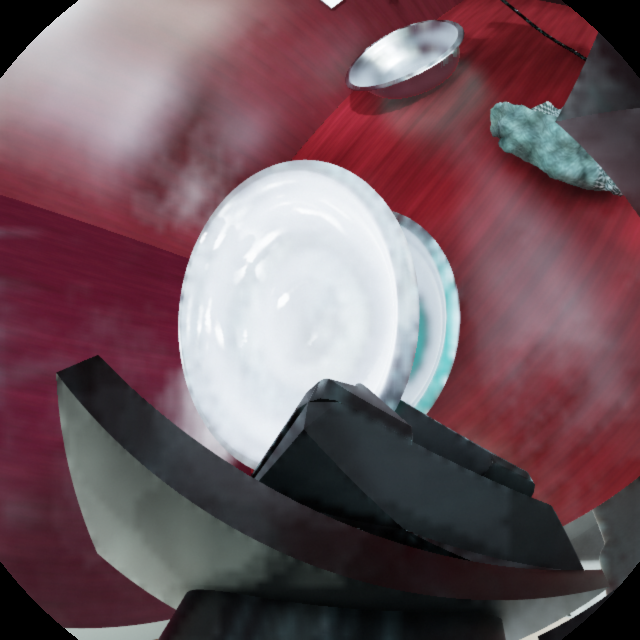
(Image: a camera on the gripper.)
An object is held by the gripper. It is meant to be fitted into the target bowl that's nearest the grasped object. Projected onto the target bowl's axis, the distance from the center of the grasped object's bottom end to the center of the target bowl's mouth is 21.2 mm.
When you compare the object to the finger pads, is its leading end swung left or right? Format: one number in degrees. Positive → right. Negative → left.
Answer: 28.4

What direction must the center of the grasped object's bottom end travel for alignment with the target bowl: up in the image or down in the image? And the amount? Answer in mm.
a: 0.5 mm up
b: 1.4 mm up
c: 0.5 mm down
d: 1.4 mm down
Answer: b

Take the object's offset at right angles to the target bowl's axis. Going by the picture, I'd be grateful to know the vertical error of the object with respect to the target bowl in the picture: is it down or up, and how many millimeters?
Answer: Down, 1.4 mm

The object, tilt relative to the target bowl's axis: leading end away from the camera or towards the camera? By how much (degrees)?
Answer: 10.2° away

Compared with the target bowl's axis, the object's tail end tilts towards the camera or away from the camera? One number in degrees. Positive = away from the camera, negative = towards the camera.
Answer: -10.2

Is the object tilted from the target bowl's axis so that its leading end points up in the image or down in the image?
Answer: up

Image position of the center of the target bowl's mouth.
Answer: (327, 324)

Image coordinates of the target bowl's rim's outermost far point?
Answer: (263, 304)

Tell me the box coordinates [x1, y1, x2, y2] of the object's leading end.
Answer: [253, 243, 376, 397]

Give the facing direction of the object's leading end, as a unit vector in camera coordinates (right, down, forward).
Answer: [0.58, 0.05, 0.82]

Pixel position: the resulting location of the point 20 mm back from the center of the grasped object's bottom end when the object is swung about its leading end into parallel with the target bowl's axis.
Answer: (281, 312)

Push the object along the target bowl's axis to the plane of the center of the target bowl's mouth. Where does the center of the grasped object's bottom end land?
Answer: (325, 325)
